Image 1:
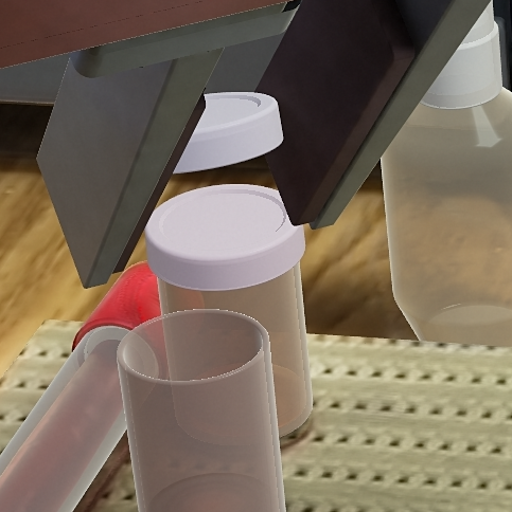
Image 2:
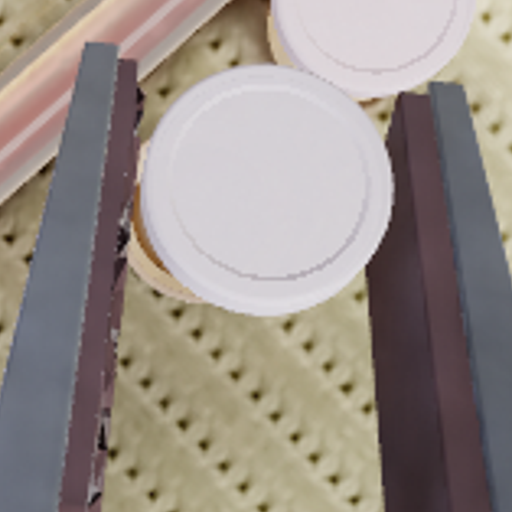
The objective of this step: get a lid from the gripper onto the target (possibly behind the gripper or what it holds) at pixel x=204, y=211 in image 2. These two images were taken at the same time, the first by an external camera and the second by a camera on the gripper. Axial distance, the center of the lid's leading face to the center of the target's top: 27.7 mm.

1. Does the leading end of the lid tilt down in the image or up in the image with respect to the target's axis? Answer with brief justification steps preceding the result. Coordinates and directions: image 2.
Leading end at (261, 194)
10 mm back along its center line: (275, 168)
If it were straight, that would be at (268, 192)
The difference has a component of 24.8 px up in the image
At about 11.13 px/mm, that's 24.8 / 11.13 = 2.2 mm
Its back end leans asin(2.2 / 10) = 13° that way, so its leading end points down in the image
=> Down

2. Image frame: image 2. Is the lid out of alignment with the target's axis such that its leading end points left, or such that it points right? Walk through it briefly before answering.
Leading end at (261, 194)
10 mm back along its center line: (275, 168)
If it were straight, that would be at (268, 192)
The difference has a component of 7.5 px right
At about 11.16 px/mm, that's 7.5 / 11.16 = 0.7 mm
Its back end leans asin(0.7 / 10) = 4° that way, so its leading end points left
=> Left

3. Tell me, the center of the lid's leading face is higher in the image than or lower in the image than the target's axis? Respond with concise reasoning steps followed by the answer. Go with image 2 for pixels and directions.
Leading end at (261, 194), target at (204, 211)
Gap along the axis ≈ 27.7 mm
Pushed straight on, it lands at (247, 199)
Its miss has a component of 12.3 px up in the image
Scale that way ≈ 8.59 px/mm
Offset = 12.3 / 8.59 = 1.4 mm
=> Higher

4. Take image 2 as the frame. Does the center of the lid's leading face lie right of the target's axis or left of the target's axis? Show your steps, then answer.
Leading end at (261, 194), target at (204, 211)
Gap along the axis ≈ 27.7 mm
Pushed straight on, it lands at (247, 199)
Its miss has a component of 42.6 px right
Scale that way ≈ 8.6 px/mm
Offset = 42.6 / 8.6 = 5.0 mm
=> Right
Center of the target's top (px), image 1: (192, 344)
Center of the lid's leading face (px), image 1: (197, 152)
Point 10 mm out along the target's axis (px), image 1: (185, 281)
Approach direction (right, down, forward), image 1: [0.10, 0.87, 0.48]
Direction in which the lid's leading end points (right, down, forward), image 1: [0.15, 0.95, 0.26]
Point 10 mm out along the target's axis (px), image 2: (206, 210)
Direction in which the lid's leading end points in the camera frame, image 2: [-0.03, 0.28, 0.96]
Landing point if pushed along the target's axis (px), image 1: (218, 329)
